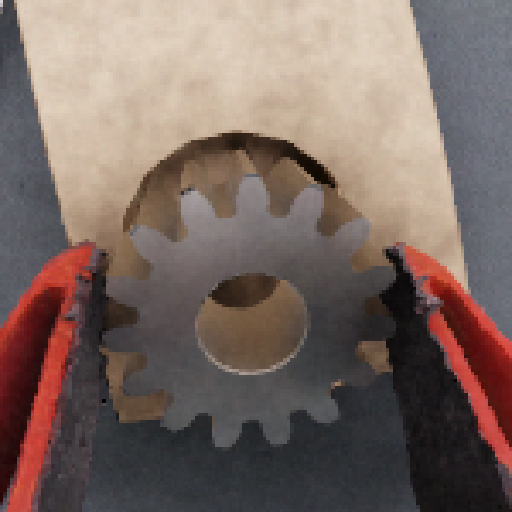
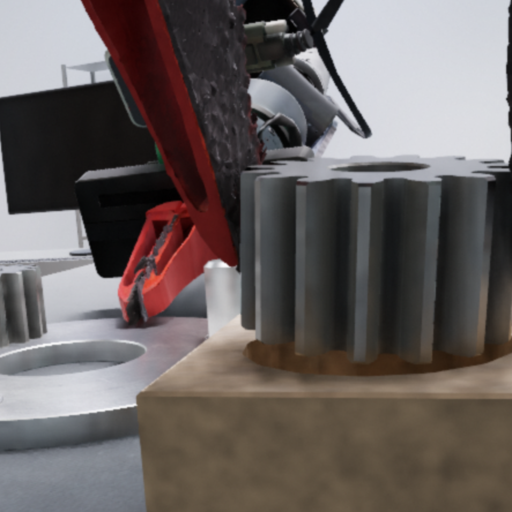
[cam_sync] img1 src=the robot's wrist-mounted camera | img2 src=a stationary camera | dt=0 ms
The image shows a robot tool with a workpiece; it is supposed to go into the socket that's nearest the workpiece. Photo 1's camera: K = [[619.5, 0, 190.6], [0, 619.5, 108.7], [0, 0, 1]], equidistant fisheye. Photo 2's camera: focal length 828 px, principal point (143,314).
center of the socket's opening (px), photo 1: (238,251)
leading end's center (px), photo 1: (239,268)
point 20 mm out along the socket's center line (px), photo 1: (234,280)
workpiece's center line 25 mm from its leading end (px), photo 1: (252,324)
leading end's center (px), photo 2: (371,323)
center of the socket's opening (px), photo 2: (374,343)
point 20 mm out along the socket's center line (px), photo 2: (369,223)
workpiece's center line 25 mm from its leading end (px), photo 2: (377,168)
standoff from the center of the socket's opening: 3.9 mm
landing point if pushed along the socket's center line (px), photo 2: (372,346)
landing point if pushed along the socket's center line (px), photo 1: (240,263)
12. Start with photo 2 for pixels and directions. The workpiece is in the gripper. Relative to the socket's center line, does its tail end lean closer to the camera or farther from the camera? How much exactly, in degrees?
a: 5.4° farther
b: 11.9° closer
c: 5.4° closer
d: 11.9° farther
c
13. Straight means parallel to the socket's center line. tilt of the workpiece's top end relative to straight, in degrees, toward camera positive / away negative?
+5.4°
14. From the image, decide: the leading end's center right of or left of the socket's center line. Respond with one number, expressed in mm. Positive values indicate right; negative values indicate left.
-0.3
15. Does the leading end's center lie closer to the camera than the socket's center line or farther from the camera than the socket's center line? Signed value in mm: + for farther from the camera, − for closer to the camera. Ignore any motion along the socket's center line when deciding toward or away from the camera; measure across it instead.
-2.3
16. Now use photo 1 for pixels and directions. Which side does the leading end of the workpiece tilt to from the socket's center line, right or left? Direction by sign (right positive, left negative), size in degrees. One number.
-5.6
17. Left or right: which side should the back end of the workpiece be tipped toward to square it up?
Left
